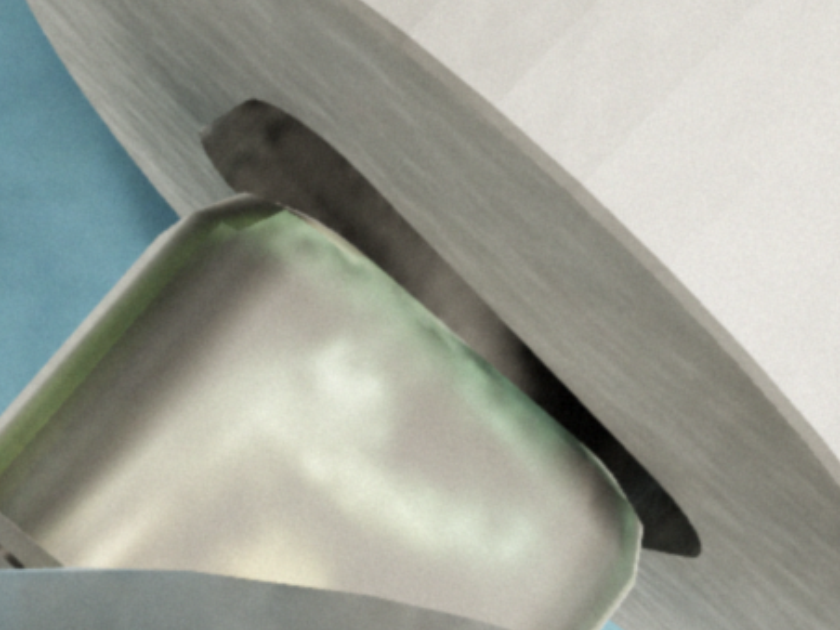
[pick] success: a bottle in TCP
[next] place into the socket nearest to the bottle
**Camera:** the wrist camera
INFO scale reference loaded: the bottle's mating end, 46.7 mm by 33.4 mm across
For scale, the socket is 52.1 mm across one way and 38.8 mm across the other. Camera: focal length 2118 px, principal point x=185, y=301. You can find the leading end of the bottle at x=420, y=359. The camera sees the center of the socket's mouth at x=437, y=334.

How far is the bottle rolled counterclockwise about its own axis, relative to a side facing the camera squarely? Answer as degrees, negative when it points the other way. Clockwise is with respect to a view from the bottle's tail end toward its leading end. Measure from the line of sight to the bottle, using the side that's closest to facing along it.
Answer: -10

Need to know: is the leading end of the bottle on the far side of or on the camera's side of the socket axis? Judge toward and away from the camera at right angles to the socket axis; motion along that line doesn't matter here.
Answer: Camera's side

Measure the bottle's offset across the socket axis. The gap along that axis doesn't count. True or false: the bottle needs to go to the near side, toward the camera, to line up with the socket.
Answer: False

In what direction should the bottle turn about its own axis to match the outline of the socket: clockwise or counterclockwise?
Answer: Clockwise

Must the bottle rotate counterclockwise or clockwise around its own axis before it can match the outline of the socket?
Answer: Clockwise

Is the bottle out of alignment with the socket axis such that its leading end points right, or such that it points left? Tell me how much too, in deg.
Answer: Left, 5°

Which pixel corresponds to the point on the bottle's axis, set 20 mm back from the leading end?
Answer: x=269, y=546

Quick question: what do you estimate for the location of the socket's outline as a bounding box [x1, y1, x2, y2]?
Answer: [183, 82, 741, 568]

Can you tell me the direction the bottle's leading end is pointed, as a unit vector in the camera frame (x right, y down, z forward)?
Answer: [0.63, -0.76, 0.17]

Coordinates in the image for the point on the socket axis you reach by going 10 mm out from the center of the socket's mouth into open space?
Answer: x=356, y=418

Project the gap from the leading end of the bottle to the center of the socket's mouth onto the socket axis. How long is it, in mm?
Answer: 3 mm

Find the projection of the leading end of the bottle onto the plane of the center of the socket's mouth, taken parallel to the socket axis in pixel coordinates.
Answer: x=448, y=330

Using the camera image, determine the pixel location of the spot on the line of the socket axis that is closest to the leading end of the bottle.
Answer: x=410, y=362
